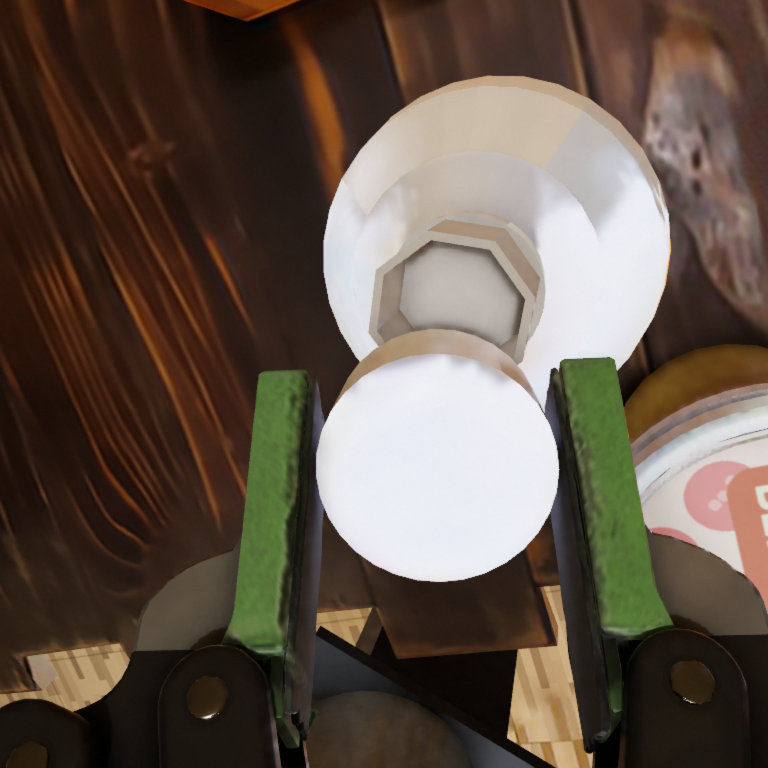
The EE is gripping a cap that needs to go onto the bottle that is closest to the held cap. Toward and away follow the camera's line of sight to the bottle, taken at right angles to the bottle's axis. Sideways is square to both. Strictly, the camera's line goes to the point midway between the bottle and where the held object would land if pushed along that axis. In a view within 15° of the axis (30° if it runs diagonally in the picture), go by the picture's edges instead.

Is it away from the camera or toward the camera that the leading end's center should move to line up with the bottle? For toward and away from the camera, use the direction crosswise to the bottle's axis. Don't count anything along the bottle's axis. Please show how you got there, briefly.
Leading end at [436, 430], bottle at [448, 315]
Gap along the axis ≈ 6.5 mm
Pushed straight on, it lands at [443, 416]
Its miss has a component of 89.7 px away from the camera
Scale that way ≈ 5.77 px/mm
Offset = 89.7 / 5.77 = 15.5 mm
So: Toward

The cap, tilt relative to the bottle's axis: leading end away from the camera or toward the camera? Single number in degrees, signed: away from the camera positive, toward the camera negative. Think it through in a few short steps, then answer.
Leading end at [436, 430]
20 mm back along its center line: [435, 476]
If it were straight, that would be at [410, 484]
The difference has a component of 18.3 px toward the camera
At about 6.61 px/mm, that's 18.3 / 6.61 = 2.8 mm
Its rear end leans asin(2.8 / 20) = 8° that way, so its leading end points away from the camera
So: 8
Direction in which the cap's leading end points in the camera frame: [0.08, -0.25, 0.97]
